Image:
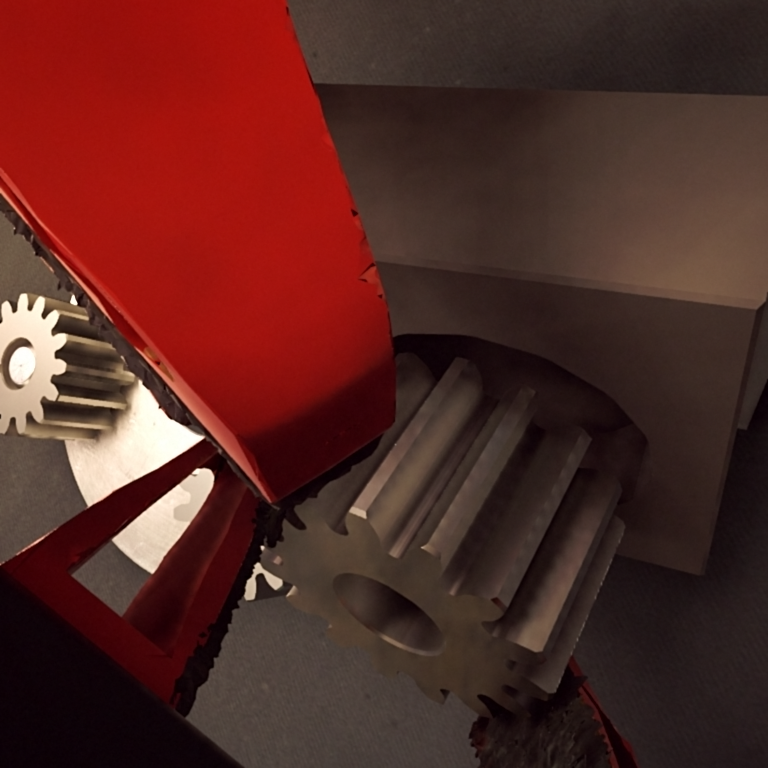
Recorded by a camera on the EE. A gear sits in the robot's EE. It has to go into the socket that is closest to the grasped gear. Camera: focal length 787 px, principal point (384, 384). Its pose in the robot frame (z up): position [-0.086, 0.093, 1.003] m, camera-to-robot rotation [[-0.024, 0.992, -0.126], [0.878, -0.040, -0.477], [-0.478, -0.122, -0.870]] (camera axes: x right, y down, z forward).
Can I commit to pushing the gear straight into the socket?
No. Tilt the gear's rear end 9° to the right and 8° further from the camera, pivoting on its leading end. Then push it straight in.

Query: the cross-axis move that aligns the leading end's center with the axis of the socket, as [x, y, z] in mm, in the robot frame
[0.3, 0.1, -0.4]
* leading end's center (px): (477, 466)
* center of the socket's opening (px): (491, 433)
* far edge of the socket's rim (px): (469, 492)
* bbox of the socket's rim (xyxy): [349, 333, 651, 512]
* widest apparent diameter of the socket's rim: 318 px
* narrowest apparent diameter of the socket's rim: 151 px
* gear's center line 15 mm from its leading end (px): (426, 550)
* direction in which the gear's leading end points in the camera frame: [0.50, -0.66, 0.56]
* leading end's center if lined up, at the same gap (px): (478, 468)
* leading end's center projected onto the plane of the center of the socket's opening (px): (490, 431)
